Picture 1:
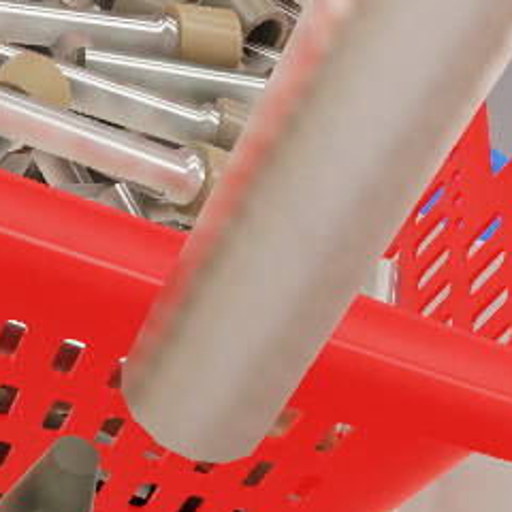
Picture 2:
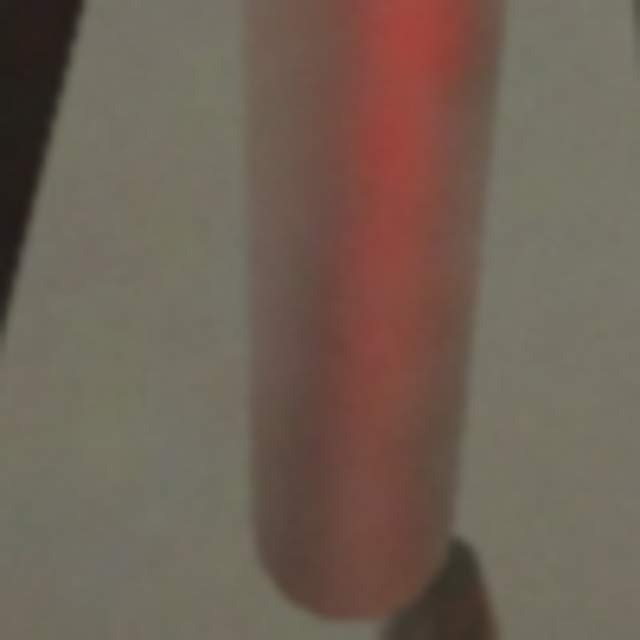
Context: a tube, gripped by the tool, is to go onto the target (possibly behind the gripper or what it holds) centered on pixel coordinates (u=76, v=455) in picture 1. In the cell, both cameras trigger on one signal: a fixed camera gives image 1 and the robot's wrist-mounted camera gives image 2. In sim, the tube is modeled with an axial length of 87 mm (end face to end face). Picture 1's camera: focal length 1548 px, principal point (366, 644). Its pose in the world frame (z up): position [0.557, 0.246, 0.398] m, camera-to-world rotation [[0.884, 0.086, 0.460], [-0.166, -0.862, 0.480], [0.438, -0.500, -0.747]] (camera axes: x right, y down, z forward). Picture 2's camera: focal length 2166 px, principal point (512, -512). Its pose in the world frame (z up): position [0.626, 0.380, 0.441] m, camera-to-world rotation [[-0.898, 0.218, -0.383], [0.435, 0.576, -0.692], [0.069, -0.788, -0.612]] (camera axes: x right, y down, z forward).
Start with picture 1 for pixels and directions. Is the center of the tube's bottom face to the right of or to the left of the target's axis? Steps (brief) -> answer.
Bottom at (195, 399), target at (76, 455)
Gap along the axis ≈ 9.9 mm
Pushed straight on, it lands at (152, 474)
Its miss has a component of 75.8 px to the right
Scale that way ≈ 12.56 px/mm
Offset = 75.8 / 12.56 = 6.0 mm
So: Right
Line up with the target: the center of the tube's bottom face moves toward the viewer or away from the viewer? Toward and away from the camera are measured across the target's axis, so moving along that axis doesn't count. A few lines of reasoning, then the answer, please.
Picture 1: bottom at (195, 399), target at (76, 455)
Picture 2: bottom at (353, 517), target at (447, 567)
Let g be the gap along the axis, d the offset away from picture 1's camera, and s the offset to the right in picture 1
s ≈ 6.0 mm
In picture 1 it looks 7.9 mm out along the axis: 0.66 g + 0.75 d - 0.03 s = 7.9
In picture 2 it looks 2.0 mm out along the axis: 0.43 g - 0.9 d - 0.06 s = 2.0
Solving: g = 9.9 mm, d = 2.1 mm
So: Toward
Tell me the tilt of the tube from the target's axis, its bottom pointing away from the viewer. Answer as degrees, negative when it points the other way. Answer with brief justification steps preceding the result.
If it were straight, the tube would be seen about 45° from end-on
It's seen about 46° from end-on
Its tail end leans 46 - 45 = 1° away from the viewer, so its bottom points toward the viewer
So: -1
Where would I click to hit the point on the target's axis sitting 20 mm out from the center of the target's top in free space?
(160, 287)
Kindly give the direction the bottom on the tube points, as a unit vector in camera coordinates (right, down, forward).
[-0.44, 0.51, 0.74]
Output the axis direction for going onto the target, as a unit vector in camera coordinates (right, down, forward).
[-0.44, 0.50, 0.75]
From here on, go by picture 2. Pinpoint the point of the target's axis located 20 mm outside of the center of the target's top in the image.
(465, 400)
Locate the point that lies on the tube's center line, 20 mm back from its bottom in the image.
(361, 338)
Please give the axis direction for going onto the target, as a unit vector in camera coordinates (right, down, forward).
[-0.07, 0.79, 0.61]
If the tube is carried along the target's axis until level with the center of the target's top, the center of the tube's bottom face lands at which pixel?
(350, 596)
